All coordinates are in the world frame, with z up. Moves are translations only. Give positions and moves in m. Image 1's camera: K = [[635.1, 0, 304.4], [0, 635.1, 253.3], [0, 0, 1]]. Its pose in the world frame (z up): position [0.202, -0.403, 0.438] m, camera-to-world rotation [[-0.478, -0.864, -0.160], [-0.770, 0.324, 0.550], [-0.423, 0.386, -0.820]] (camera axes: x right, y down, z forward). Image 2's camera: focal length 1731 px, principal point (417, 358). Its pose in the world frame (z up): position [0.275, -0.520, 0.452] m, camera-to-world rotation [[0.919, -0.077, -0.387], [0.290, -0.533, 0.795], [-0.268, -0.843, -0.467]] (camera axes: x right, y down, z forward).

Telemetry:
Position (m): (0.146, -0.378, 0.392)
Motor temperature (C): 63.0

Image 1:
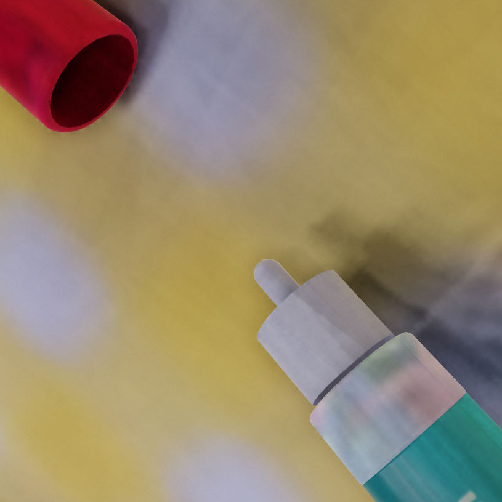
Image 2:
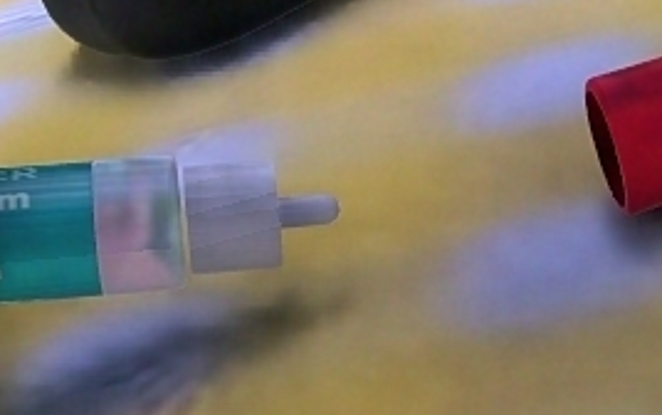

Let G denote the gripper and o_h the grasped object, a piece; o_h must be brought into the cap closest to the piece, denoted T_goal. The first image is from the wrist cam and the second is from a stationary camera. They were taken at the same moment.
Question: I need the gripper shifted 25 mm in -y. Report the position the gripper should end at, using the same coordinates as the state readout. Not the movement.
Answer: (0.146, -0.403, 0.392)
